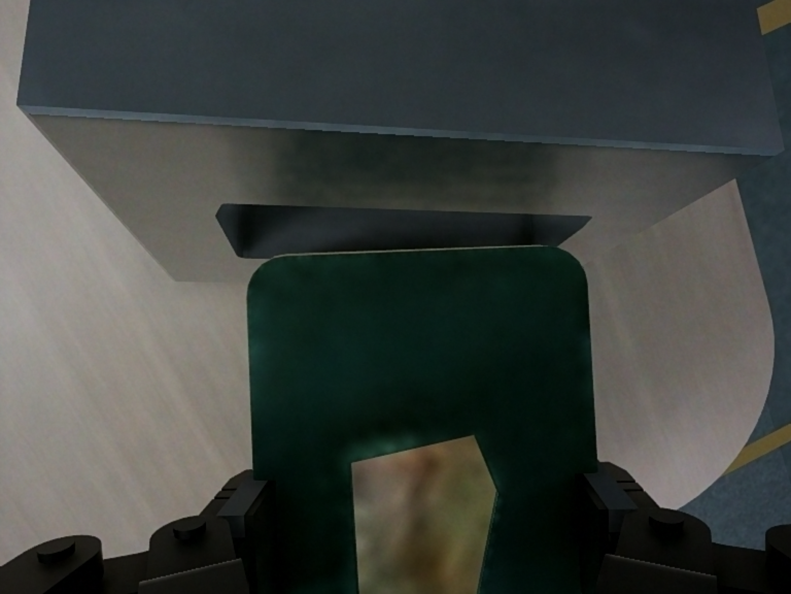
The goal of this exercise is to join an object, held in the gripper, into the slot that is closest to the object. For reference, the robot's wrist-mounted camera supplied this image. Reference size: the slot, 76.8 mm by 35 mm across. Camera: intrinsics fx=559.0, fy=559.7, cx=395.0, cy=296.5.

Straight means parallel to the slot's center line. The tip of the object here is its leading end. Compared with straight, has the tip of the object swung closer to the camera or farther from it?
closer

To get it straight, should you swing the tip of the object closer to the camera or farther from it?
farther

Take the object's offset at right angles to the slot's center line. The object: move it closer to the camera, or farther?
Closer

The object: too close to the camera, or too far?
Too far

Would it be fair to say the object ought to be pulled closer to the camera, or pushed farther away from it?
pulled

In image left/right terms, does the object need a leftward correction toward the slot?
Yes

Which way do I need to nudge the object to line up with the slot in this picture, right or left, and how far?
Left, 2.3 mm
